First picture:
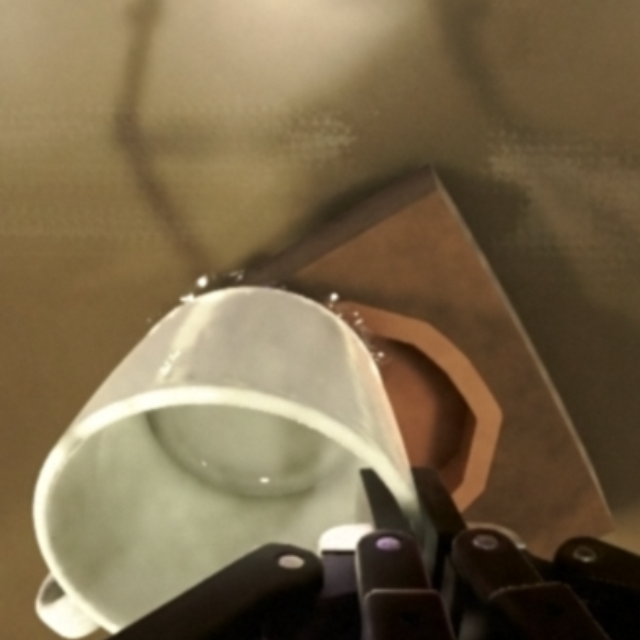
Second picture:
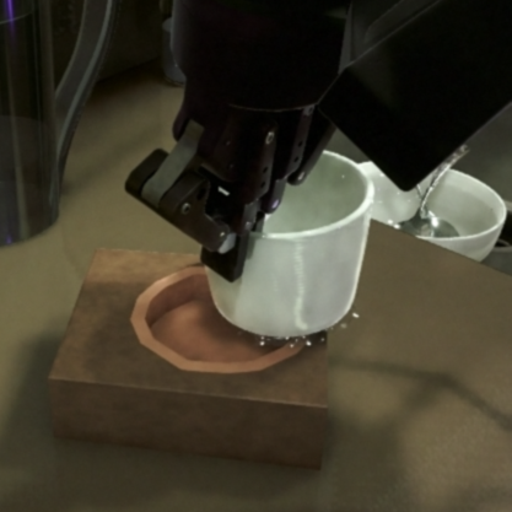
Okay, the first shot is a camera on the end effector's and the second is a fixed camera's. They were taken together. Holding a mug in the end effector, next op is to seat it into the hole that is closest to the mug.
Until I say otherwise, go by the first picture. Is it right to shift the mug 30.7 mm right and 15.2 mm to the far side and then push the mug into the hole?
Not yet. Tilt the mug's tail end 4 degrees left, pivoting on its leading end. Then make that move, and slide it straight in.
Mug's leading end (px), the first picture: (259, 393)
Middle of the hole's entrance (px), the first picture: (348, 444)
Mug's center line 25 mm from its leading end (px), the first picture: (249, 442)
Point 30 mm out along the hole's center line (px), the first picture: (342, 503)
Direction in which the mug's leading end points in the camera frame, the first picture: [0.07, -0.56, 0.83]
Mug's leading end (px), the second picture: (281, 299)
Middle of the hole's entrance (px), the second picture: (218, 315)
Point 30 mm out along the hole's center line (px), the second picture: (219, 270)
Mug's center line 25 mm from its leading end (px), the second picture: (280, 261)
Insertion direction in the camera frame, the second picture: [0.08, 0.85, 0.53]
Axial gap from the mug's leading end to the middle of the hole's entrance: 6.0 mm
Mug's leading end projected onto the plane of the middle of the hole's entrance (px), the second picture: (280, 308)
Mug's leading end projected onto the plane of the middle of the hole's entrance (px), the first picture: (262, 384)
